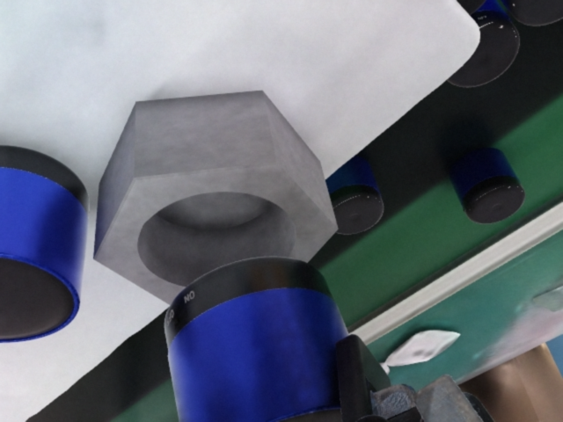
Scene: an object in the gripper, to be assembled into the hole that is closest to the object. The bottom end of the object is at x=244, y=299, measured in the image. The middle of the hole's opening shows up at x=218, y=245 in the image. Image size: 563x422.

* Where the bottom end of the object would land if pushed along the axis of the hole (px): x=237, y=242
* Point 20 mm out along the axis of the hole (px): x=222, y=289
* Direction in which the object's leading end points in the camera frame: [-0.28, -0.75, 0.60]
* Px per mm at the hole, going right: 2.6
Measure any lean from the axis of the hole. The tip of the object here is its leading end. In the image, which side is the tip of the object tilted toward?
Left
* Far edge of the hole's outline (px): x=223, y=288
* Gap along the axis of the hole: 26 mm
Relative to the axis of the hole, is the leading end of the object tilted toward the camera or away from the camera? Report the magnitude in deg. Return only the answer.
1° toward
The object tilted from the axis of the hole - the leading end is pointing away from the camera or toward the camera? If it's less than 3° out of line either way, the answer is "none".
none
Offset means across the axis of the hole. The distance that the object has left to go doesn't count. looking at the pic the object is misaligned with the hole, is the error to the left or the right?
to the right
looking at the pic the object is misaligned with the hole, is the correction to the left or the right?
to the left
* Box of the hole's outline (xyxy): [137, 192, 296, 288]
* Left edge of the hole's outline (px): x=137, y=254
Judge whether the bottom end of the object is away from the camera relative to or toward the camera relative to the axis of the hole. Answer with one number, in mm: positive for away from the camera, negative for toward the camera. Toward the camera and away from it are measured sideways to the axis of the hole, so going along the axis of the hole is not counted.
0
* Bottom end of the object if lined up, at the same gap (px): x=223, y=302
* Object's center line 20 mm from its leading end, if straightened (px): x=251, y=350
